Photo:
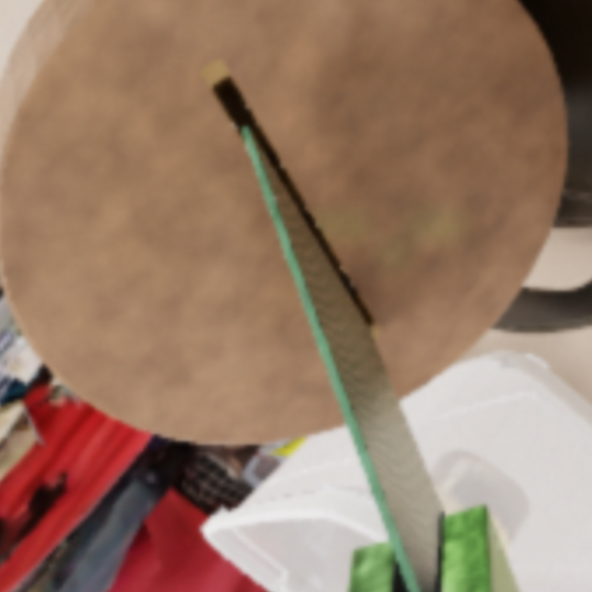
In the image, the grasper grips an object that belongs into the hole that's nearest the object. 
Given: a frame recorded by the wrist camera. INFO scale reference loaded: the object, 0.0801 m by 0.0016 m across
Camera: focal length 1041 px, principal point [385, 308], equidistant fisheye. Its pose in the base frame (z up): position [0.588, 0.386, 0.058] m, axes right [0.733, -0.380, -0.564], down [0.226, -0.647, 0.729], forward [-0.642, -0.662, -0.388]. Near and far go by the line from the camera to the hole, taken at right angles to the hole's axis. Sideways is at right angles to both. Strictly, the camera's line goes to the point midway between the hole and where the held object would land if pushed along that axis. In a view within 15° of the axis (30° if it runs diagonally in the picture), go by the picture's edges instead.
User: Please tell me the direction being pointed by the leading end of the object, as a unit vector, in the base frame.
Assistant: [-0.79, 0.17, -0.59]

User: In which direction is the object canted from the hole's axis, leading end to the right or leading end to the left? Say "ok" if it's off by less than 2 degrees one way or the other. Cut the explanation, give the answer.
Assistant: right

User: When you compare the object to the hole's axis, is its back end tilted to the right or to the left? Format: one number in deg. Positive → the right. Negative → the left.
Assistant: -7

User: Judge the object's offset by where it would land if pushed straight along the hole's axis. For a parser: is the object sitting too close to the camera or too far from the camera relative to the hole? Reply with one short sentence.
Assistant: It is too far from the camera.

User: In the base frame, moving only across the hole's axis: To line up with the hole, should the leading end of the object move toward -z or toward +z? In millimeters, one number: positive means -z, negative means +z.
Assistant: 0.5

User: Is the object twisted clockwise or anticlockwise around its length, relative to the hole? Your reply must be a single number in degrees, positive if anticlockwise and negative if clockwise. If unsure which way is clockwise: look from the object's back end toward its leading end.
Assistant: -1

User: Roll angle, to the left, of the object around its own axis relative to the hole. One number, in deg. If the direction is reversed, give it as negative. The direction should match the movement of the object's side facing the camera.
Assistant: -1

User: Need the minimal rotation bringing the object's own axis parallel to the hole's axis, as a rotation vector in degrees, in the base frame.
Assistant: [-5, 7, 9]

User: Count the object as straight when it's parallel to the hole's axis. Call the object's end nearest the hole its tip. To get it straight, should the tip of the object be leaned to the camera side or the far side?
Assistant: Lean it 10° to the far side.

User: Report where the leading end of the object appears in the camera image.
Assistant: [312, 240]

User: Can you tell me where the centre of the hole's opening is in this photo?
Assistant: [300, 216]

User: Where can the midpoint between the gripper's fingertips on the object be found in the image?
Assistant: [442, 579]

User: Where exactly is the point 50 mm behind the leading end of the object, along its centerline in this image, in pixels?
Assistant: [377, 406]

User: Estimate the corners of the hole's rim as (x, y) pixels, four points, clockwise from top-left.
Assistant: [210, 86], [229, 75], [375, 322], [359, 332]

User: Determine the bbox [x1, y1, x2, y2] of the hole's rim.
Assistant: [210, 75, 375, 332]

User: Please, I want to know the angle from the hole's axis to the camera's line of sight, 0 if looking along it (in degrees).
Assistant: 35 degrees

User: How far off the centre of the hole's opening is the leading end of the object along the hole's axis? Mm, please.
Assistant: 7.0 mm

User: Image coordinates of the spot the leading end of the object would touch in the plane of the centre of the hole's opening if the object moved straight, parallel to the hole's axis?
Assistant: [303, 225]
